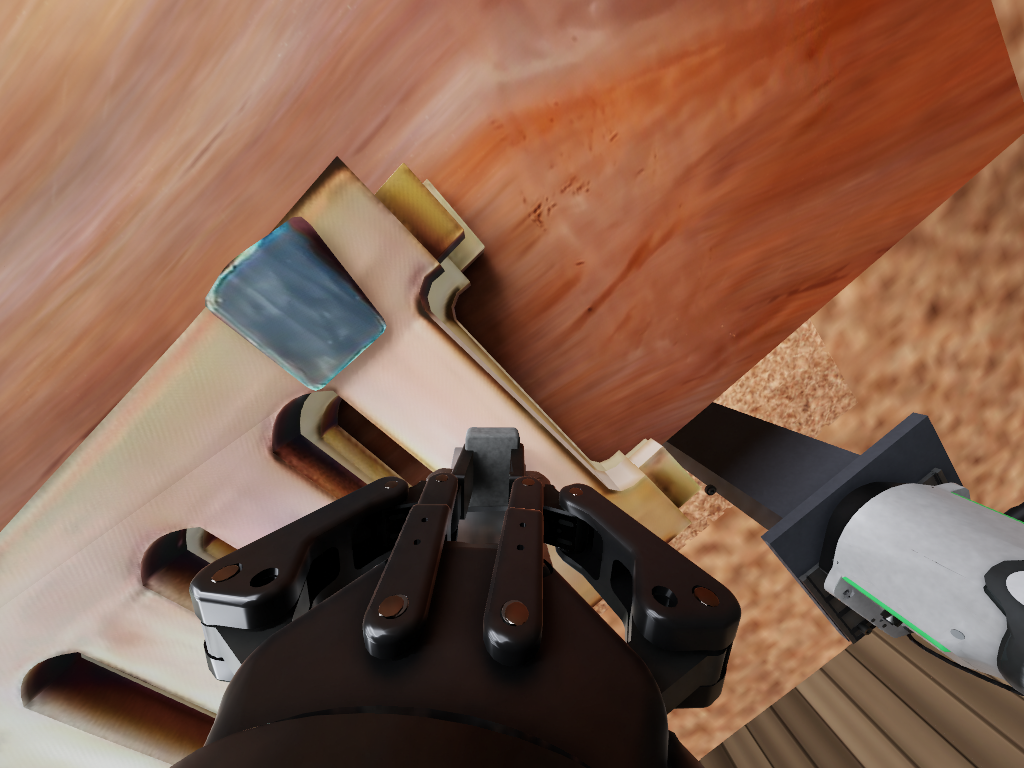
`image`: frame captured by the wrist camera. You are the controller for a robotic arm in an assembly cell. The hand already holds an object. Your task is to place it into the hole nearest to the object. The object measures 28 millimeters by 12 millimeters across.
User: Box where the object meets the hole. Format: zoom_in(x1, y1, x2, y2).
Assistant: zoom_in(400, 410, 550, 560)
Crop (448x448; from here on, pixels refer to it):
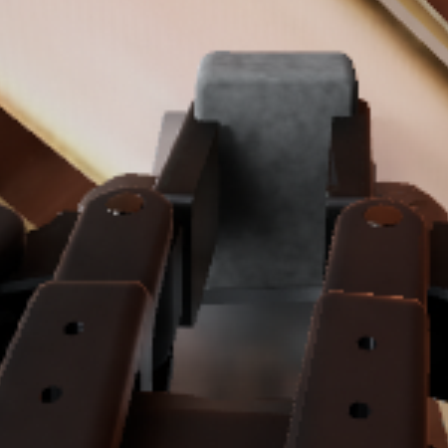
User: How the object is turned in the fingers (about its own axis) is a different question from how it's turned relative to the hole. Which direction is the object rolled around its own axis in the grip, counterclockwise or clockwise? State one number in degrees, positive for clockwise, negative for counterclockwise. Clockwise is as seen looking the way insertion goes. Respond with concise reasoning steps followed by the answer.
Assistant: Across its leading end, its midline runs from (199, 273) to (345, 271)
Square in the fingers, that would run from (200, 269) to (345, 276)
So it's rolled about 6° counterclockwise
=> -6
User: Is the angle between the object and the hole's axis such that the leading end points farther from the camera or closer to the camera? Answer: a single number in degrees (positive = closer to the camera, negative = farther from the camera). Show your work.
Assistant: If it were straight, the object would be seen about 56° from end-on
It's seen about 55° from end-on
Its back end leans 56 - 55 = 1° closer to the camera, so its leading end points farther from the camera
=> -1
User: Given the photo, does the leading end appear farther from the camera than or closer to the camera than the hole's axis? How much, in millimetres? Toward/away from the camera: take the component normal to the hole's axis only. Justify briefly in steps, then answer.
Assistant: Leading end at (273, 272), hole at (273, 279)
Gap along the axis ≈ 1.1 mm
Pushed straight in, it lands at (272, 277)
Its miss has a component of 1.7 px farther from the camera
Scale that way ≈ 3.28 px/mm
Offset = 1.7 / 3.28 = 0.5 mm
=> 0.5 mm farther
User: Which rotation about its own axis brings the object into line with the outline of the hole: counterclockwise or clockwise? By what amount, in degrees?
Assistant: 1° counterclockwise
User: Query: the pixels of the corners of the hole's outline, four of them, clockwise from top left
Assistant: (195, 261), (347, 256), (356, 299), (191, 305)
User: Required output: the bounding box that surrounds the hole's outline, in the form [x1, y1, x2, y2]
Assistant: [191, 256, 356, 305]
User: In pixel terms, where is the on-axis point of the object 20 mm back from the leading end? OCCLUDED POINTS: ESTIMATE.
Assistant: (275, 174)
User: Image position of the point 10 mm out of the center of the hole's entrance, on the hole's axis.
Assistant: (274, 230)
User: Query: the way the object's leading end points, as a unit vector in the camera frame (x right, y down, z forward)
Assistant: [-0.03, 0.97, 0.23]
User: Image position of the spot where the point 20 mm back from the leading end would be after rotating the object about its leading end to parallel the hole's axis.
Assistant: (274, 174)
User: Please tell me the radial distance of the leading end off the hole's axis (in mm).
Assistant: 0.5
